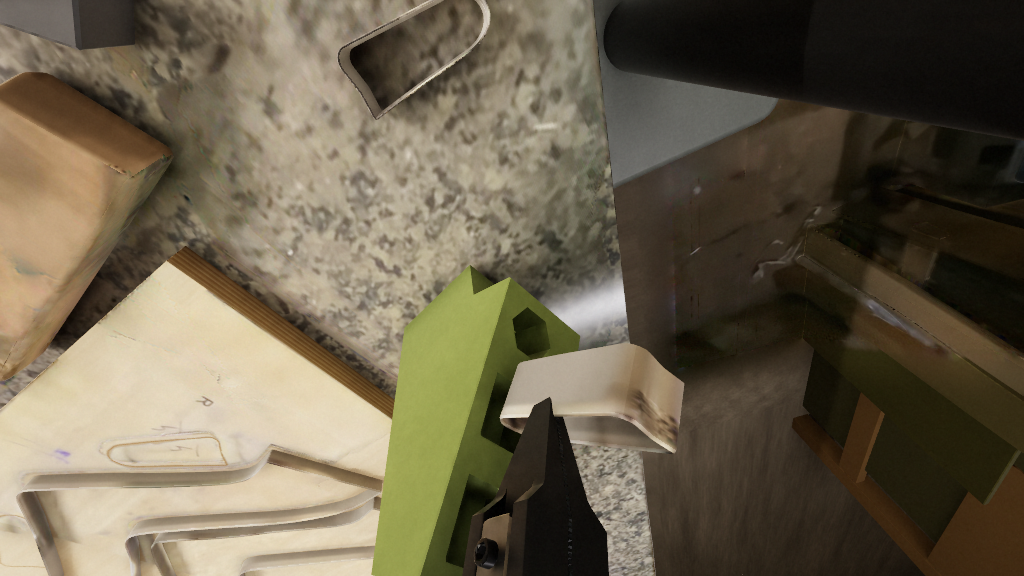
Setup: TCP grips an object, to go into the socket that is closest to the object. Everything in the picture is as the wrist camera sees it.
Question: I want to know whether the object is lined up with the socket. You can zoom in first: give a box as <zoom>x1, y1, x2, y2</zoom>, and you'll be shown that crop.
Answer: <zoom>430, 256, 750, 576</zoom>
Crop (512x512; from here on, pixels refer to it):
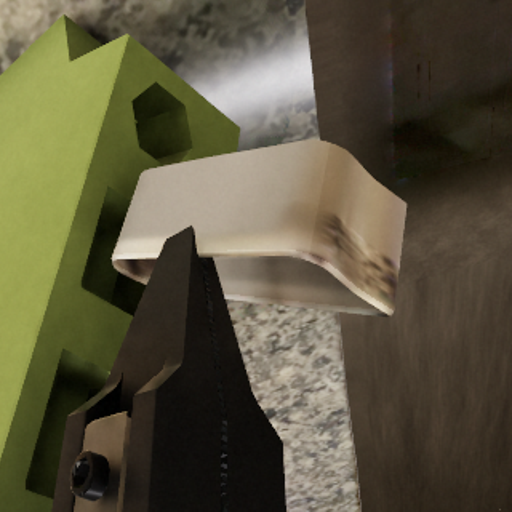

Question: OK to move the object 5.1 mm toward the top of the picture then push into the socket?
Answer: No. That move goes the wrong way. Swing the object's tail end 6.9° toward the top of the picture and 5.5° further from the camera, pivoting on its leading end. Shift the object 5.1 mm toward the bottom of the picture. Then guide it straight in.

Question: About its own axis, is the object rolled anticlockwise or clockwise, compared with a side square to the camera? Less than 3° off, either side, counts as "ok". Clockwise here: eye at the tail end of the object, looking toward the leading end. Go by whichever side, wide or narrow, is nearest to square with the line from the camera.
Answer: clockwise
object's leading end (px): (137, 231)
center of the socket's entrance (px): (132, 257)
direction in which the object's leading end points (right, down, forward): [-0.64, 0.21, 0.74]
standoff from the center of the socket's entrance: 2.8 mm
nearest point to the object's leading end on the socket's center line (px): (141, 255)
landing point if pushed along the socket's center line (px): (128, 233)
